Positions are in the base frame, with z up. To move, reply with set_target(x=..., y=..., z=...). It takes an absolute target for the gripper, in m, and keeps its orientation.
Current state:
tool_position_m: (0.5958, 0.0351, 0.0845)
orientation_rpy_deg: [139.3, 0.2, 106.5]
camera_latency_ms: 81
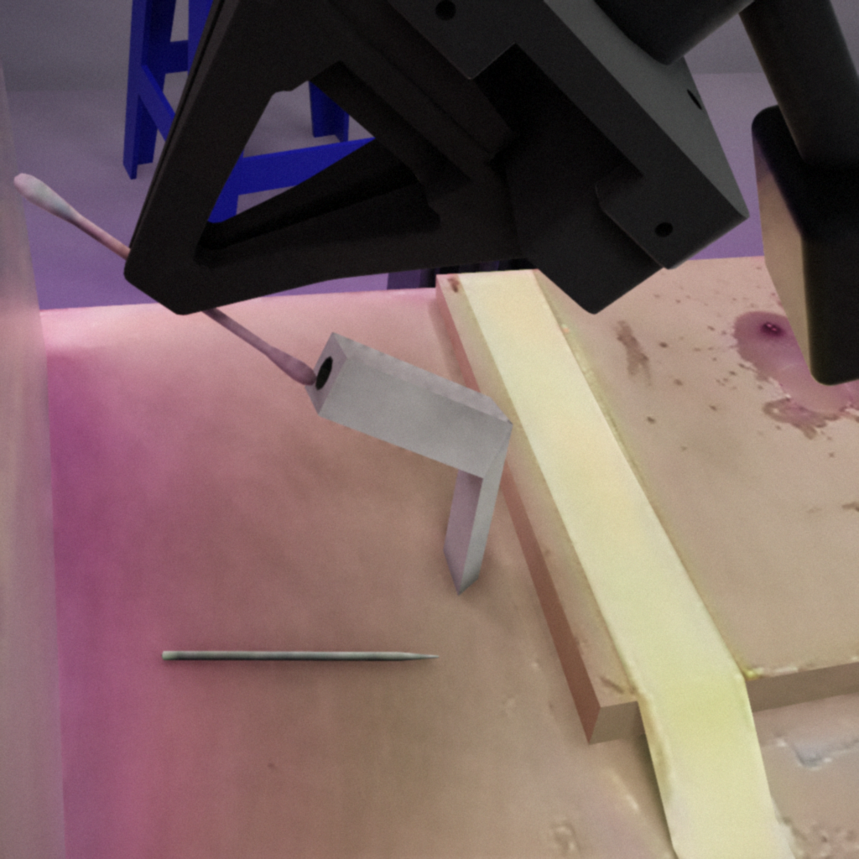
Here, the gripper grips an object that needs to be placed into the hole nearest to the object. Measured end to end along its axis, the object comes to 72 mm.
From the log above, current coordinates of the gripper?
(0.5958, 0.0351, 0.0845)

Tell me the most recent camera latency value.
81 ms

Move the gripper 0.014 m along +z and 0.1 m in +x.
set_target(x=0.6958, y=0.0351, z=0.0985)
